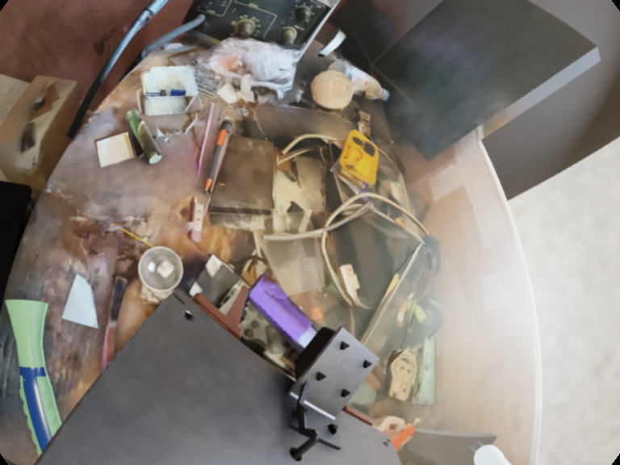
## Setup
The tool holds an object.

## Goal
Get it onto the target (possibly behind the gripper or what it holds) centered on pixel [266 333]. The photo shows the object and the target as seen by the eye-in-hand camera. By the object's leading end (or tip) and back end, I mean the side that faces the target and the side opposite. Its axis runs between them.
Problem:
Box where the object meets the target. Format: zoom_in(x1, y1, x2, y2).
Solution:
zoom_in(120, 140, 410, 430)
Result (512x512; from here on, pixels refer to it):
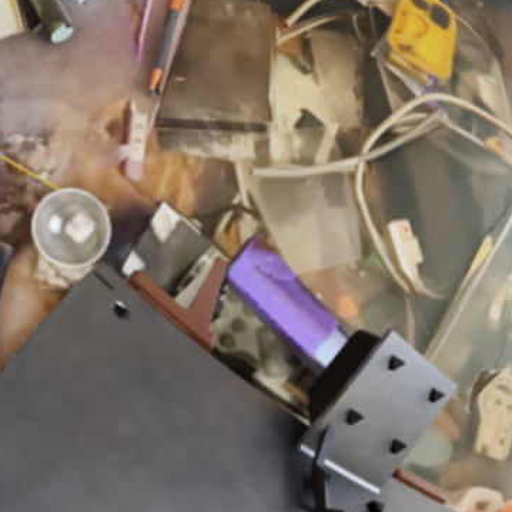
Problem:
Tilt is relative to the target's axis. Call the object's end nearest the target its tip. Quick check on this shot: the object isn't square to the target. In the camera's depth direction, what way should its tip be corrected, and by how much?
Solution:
Away from the camera, 6°
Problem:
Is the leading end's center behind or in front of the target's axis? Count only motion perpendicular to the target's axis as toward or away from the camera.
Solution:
Behind
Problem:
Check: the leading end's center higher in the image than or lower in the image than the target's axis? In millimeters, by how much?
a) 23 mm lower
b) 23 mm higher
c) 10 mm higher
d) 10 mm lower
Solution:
c
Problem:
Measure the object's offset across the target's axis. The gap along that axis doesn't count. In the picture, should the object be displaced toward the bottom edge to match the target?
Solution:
Yes
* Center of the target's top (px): (259, 340)
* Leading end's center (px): (285, 313)
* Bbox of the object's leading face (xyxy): [215, 239, 347, 381]
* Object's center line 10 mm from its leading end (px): (298, 310)
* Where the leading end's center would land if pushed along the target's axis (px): (262, 318)
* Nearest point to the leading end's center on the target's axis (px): (282, 338)
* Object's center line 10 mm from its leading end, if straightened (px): (296, 310)
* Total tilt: 6°
